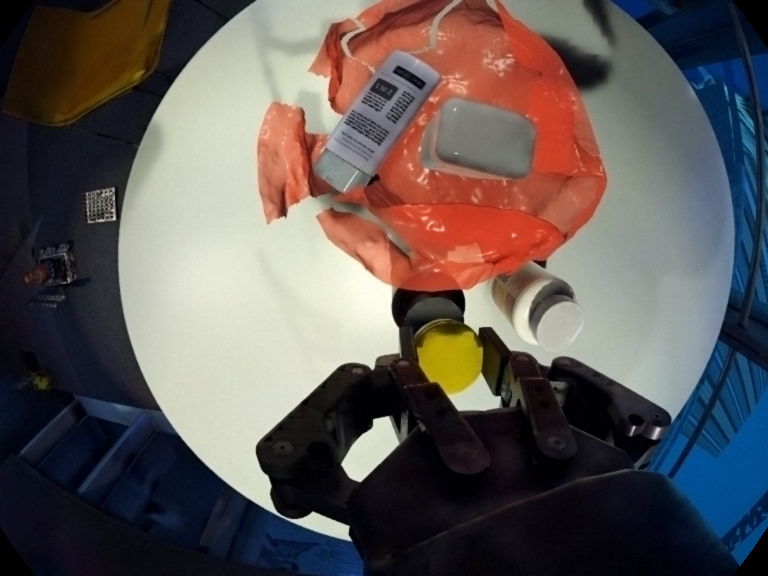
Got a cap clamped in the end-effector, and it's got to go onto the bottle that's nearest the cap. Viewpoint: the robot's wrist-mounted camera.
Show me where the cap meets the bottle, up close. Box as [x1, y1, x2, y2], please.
[380, 270, 510, 400]
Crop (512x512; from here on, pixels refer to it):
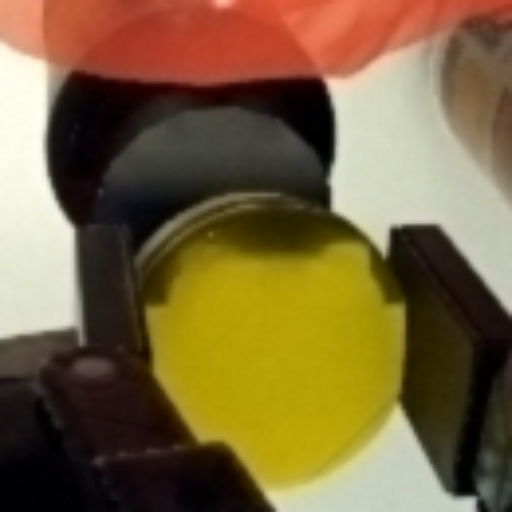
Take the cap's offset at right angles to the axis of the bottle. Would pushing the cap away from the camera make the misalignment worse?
Yes
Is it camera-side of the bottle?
No.
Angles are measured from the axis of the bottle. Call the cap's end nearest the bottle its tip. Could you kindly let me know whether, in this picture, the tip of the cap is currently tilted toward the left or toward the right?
The tip is tilted toward the left.
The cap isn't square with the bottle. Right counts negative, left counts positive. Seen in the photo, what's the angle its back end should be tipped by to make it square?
7°
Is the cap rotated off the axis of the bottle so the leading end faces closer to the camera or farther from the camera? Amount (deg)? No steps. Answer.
18° farther
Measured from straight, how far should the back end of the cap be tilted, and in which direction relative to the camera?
18°, away from the camera
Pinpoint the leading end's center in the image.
(250, 330)
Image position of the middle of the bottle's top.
(214, 221)
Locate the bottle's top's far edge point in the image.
(243, 320)
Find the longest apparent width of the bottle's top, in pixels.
243
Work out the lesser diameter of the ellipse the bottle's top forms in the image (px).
213
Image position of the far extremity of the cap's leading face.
(290, 452)
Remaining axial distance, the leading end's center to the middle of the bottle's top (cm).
1.27 cm
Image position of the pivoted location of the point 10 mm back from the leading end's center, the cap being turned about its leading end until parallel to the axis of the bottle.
(261, 368)
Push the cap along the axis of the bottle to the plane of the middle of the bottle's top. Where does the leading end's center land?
(237, 287)
